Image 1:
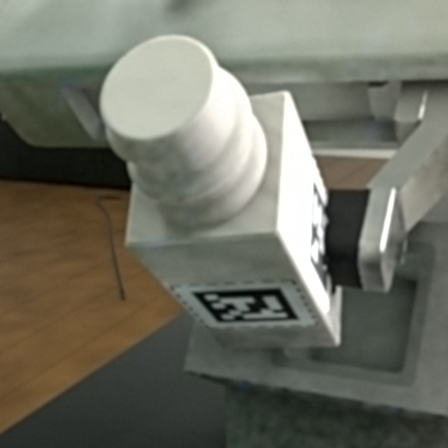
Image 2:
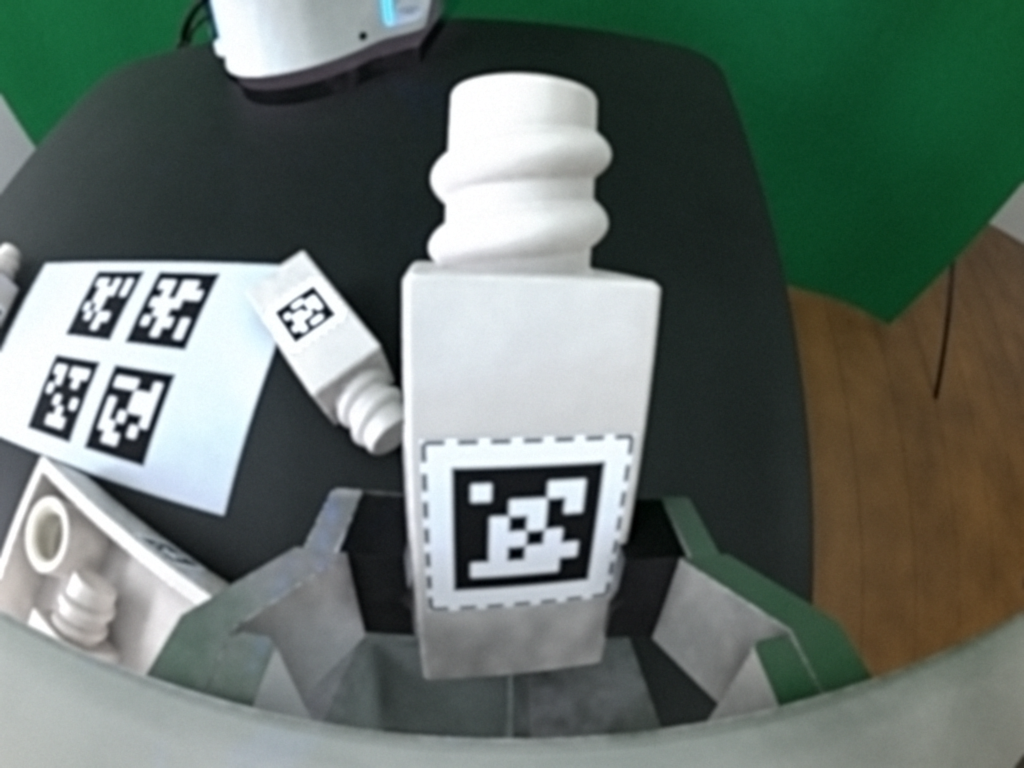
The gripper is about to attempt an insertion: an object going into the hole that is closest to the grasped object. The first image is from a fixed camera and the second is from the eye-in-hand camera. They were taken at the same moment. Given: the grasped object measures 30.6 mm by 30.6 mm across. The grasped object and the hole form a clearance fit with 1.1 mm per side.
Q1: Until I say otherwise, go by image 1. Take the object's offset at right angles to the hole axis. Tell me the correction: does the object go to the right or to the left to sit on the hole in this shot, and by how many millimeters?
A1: To the right, 13.6 millimeters
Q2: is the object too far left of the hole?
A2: yes
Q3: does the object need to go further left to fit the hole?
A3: no
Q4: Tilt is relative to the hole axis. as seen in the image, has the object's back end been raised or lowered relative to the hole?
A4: it's been raised.
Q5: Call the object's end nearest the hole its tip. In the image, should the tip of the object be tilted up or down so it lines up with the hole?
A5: up
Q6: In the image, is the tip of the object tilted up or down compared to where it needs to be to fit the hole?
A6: down
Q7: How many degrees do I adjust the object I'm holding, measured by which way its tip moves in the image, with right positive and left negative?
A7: 3°
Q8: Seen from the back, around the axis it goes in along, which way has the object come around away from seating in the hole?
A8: Counterclockwise
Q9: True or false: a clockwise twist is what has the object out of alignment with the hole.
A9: False
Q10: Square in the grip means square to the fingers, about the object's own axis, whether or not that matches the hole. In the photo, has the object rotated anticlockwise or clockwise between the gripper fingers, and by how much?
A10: It has rotated 8° anticlockwise between the fingers.
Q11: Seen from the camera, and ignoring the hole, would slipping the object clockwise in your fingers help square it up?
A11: Yes
